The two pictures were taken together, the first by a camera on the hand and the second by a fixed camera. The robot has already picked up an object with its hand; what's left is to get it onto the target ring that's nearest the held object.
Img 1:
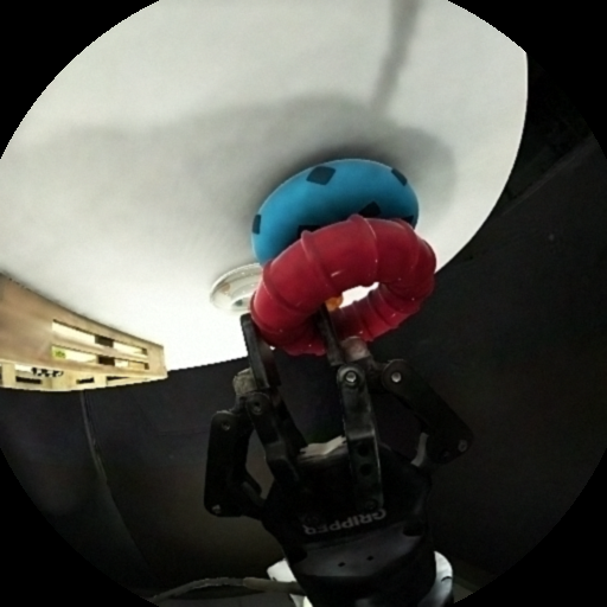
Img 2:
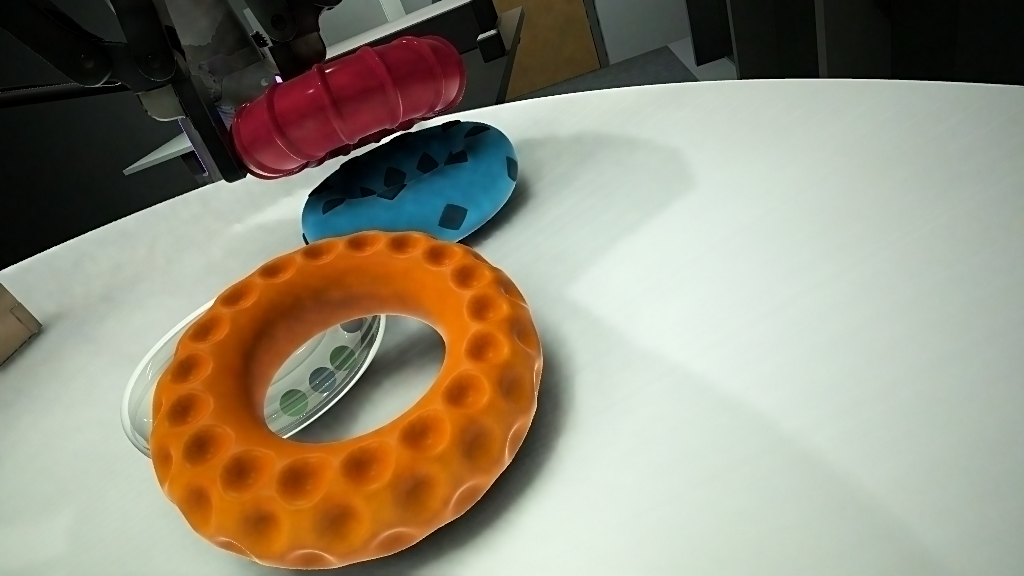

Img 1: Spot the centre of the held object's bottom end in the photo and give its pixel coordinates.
(339, 278)
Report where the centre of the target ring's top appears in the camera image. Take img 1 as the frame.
(347, 254)
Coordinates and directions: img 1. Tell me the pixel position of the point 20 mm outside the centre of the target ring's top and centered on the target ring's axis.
(359, 287)
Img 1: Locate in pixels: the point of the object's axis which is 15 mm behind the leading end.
(349, 301)
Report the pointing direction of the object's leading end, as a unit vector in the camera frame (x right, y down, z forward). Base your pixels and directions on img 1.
[-0.24, -0.82, 0.51]
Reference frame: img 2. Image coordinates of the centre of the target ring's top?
(396, 158)
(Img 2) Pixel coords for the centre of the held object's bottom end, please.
(367, 143)
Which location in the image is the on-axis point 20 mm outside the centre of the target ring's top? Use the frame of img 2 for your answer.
(375, 113)
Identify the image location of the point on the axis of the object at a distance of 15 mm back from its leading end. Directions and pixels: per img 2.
(351, 107)
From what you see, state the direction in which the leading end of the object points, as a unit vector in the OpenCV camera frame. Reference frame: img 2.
[0.37, 0.89, 0.27]
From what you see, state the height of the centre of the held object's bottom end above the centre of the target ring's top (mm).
11.2
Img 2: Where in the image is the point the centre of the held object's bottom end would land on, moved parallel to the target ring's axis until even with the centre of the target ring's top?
(379, 167)
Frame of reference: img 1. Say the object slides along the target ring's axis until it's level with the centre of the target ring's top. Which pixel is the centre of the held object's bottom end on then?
(333, 260)
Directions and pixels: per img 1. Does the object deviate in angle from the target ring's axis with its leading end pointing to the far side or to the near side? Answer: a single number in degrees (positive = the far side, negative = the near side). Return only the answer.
15
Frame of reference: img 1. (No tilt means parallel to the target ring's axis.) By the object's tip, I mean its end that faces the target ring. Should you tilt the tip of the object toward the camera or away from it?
toward
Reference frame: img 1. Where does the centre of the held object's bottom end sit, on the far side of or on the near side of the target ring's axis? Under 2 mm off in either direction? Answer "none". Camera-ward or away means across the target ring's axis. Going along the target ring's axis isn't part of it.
none
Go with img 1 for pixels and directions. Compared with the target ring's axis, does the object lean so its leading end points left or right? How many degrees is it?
4 degrees left
